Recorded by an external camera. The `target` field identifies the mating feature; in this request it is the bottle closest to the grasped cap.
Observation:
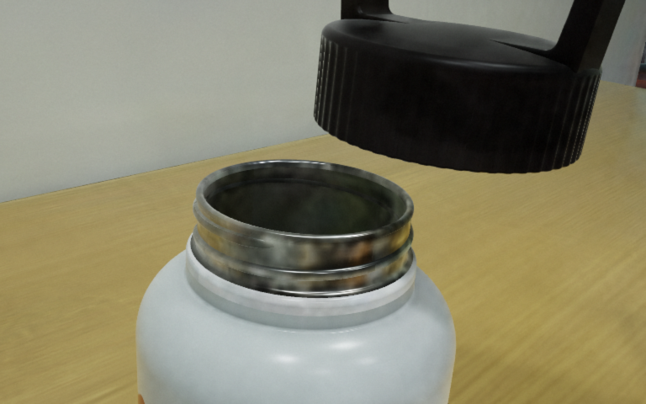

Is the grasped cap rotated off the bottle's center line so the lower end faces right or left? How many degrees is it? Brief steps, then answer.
Lower end at (443, 130)
30 mm back along its center line: (464, 11)
If it were straight, that would be at (461, 10)
The difference has a component of 2.7 px right
At about 4.16 px/mm, that's 2.7 / 4.16 = 0.6 mm
Its back end leans asin(0.6 / 30) = 1° that way, so its lower end points left
Answer: left, 1°
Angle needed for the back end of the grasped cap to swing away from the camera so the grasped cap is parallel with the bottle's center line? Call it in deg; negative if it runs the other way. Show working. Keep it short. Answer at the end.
Lower end at (443, 130)
30 mm back along its center line: (464, 11)
If it were straight, that would be at (461, 10)
The difference has a component of 0.1 px toward the camera
At about 0.51 px/mm, that's 0.1 / 0.51 = 0.2 mm
Its back end leans asin(0.2 / 30) = 0° that way
Answer: 0
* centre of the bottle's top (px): (306, 192)
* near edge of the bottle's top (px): (290, 235)
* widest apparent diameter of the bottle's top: 219 px
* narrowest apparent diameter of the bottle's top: 77 px
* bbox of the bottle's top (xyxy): [197, 158, 415, 236]
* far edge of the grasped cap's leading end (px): (437, 101)
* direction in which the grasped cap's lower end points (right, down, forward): [-0.10, 0.93, 0.37]
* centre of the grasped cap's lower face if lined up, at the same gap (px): (312, 119)
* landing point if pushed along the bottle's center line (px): (433, 202)
